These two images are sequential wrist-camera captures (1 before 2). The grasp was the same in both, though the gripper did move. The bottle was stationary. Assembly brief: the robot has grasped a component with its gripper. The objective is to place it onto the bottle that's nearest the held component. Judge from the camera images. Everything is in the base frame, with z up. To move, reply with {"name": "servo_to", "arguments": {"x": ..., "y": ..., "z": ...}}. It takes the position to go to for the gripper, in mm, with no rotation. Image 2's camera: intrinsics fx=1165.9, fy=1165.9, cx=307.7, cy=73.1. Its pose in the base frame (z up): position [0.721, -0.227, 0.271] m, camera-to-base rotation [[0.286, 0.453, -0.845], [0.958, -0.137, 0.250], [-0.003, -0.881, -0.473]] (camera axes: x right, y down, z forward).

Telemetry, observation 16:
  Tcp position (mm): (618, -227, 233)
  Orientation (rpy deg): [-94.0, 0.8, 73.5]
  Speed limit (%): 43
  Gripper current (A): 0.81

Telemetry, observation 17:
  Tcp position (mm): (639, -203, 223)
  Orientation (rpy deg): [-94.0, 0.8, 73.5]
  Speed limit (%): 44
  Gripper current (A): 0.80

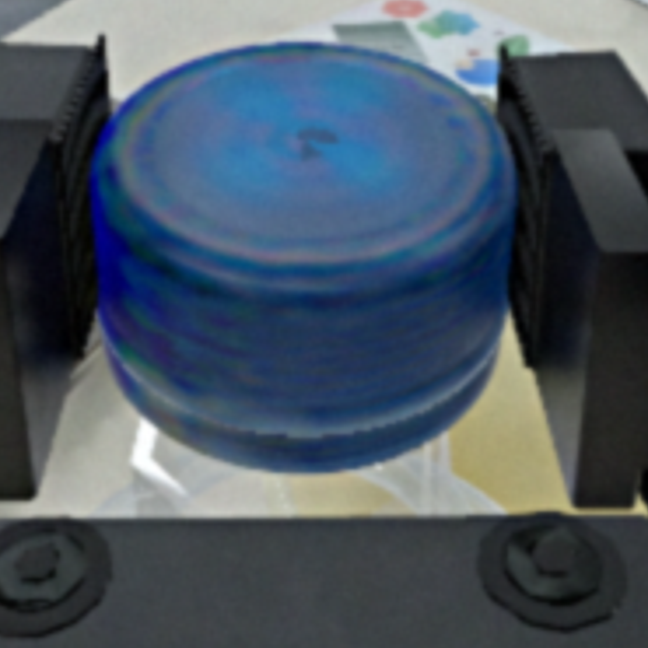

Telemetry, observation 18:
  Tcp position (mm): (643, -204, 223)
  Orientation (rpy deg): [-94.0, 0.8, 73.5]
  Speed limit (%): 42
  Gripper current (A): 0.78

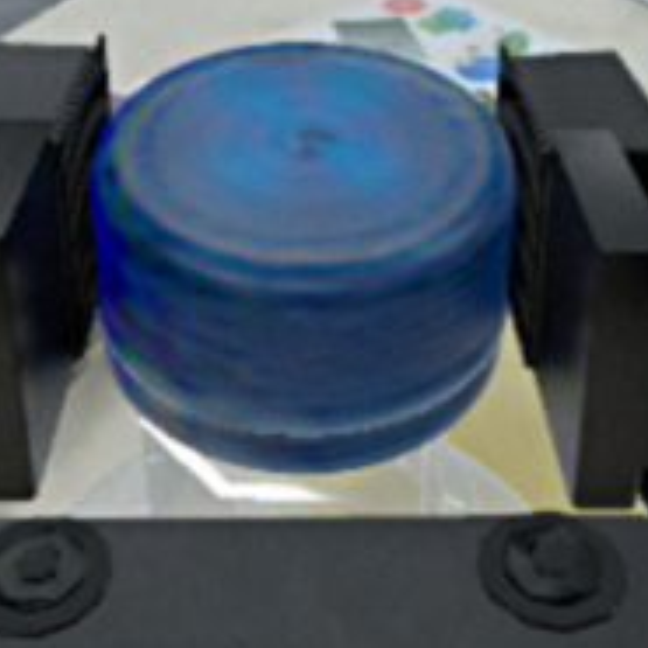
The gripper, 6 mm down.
{"name": "servo_to", "arguments": {"x": 643, "y": -204, "z": 217}}
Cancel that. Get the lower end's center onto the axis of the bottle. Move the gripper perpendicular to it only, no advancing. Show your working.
Now at (643, -204, 223)
Move by (-1, 0, 0)
x: 643 - 1 = 642
y: -204 + 0 = -204
z: 223 + 0 = 223
So: {"name": "servo_to", "arguments": {"x": 642, "y": -204, "z": 223}}
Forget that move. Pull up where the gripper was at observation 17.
(639, -203, 223)
